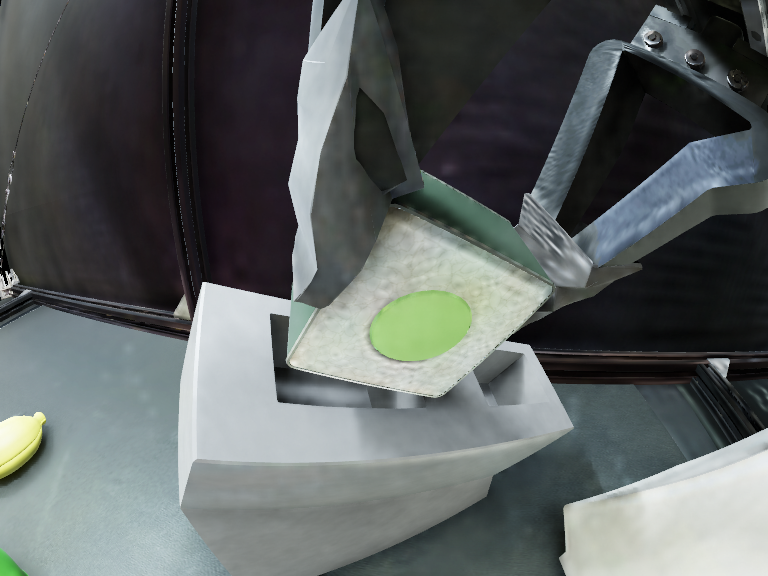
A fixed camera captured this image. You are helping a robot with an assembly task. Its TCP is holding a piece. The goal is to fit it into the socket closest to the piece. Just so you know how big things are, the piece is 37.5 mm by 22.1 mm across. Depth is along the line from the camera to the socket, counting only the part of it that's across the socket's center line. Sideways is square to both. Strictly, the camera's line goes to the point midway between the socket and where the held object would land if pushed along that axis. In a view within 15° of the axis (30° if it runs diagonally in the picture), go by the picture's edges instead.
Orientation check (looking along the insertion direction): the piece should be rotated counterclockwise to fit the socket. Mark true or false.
True

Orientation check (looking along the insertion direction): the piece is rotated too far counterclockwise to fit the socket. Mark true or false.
False

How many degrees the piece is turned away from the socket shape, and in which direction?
9° clockwise

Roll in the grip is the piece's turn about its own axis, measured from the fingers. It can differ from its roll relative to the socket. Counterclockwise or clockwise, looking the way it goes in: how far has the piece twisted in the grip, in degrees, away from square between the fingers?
clockwise, 9 degrees

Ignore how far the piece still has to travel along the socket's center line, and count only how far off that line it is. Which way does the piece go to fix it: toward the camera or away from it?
Away from the camera, 1 mm.
